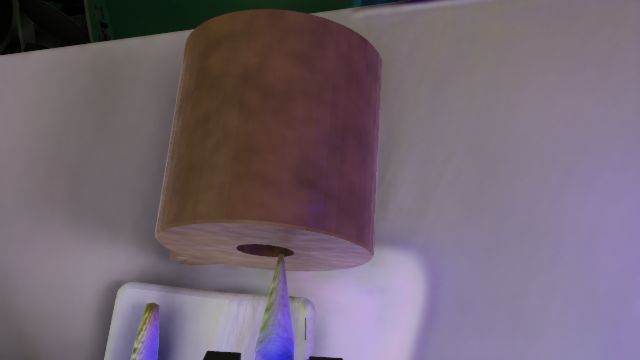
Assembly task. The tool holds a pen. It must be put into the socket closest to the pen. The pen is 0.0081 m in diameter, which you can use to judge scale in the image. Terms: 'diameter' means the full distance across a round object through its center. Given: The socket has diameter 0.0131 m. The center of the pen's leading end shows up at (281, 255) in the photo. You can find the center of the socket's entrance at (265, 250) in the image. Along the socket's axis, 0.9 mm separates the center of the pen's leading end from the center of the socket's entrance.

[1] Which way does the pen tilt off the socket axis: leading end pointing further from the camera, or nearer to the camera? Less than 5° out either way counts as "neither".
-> further
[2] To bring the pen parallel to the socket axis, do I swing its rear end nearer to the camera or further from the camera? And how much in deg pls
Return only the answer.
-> further, 16°
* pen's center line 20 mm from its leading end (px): (275, 341)
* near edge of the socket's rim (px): (265, 244)
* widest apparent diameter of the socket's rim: 58 px
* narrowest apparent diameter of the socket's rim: 12 px
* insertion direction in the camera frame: [0.07, -0.95, 0.31]
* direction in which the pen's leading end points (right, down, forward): [0.03, -0.83, 0.56]
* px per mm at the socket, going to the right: 4.4
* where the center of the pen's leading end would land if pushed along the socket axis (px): (281, 251)
